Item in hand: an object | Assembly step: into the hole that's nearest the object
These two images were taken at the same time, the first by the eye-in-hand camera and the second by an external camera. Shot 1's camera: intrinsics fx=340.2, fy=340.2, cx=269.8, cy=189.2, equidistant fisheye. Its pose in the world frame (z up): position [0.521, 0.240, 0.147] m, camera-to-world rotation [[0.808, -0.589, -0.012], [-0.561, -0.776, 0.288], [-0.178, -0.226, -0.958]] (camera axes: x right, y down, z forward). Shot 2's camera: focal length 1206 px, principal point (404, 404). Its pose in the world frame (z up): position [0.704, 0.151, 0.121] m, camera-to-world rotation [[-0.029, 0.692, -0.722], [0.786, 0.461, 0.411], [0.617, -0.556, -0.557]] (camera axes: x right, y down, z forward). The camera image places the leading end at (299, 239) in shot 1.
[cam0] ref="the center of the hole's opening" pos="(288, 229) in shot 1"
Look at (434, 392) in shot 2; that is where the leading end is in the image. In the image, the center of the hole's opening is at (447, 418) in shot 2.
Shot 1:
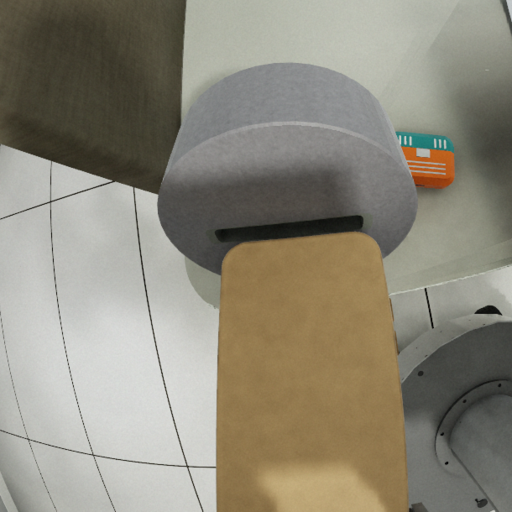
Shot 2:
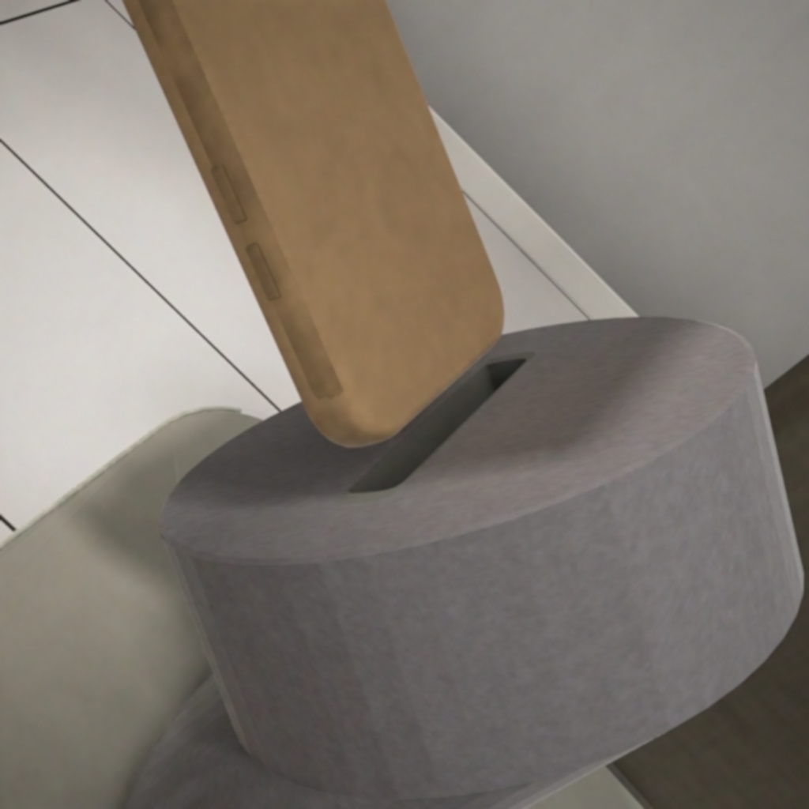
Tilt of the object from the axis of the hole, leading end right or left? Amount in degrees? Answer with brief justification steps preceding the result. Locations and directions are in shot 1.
Leading end at (299, 239)
50 mm back along its center line: (305, 342)
If it were straight, that would be at (302, 339)
The difference has a component of 3.1 px right
At about 2.4 px/mm, that's 3.1 / 2.4 = 1.3 mm
Its rear end leans asin(1.3 / 50) = 1° that way, so its leading end points left
Final answer: 1° left

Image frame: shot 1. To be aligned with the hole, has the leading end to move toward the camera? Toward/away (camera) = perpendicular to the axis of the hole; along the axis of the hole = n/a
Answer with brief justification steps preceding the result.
Shot 1: leading end at (299, 239), hole at (288, 229)
Shot 2: leading end at (434, 392), hole at (447, 418)
Let g be the gap along the axis, d the offset away from shot 1's camera, and s the offset to the right in shot 1
s ≈ 5.6 mm
In shot 1 it looks 5.0 mm out along the axis: 0.81 g + 0.58 d - 0.01 s = 5.0
In shot 2 it looks -1.1 mm across the axis (right is positive): -0.81 d - 0.59 s = -1.1
Solving: g = 8.2 mm, d = -2.7 mm
Final answer: No

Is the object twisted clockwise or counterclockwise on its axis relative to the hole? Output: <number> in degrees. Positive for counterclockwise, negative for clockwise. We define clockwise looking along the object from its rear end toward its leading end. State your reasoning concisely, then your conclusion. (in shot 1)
Across its leading end, its midline runs from (238, 245) to (362, 233)
Matched to the hole, that would run from (238, 246) to (362, 232)
So it's rolled about 2° clockwise
Final answer: -2

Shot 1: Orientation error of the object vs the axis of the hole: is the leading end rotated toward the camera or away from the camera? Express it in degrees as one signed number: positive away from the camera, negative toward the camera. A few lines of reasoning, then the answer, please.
If it were straight, the object would be seen about 56° from end-on
It's seen about 62° from end-on
Its rear end leans 62 - 56 = 6° away from the camera, so its leading end points toward the camera
Final answer: -6

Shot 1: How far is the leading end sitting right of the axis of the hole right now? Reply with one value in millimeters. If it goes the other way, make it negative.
5.6

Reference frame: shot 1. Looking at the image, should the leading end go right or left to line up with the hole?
Left
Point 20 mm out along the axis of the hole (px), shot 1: (288, 264)
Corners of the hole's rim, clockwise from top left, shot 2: (344, 494), (487, 363), (530, 356), (395, 489)
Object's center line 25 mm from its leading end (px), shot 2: (389, 284)
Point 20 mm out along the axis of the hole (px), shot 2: (422, 333)
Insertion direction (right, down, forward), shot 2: [0.28, 0.92, 0.26]
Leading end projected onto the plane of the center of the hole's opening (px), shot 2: (445, 427)
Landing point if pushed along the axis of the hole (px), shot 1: (299, 226)
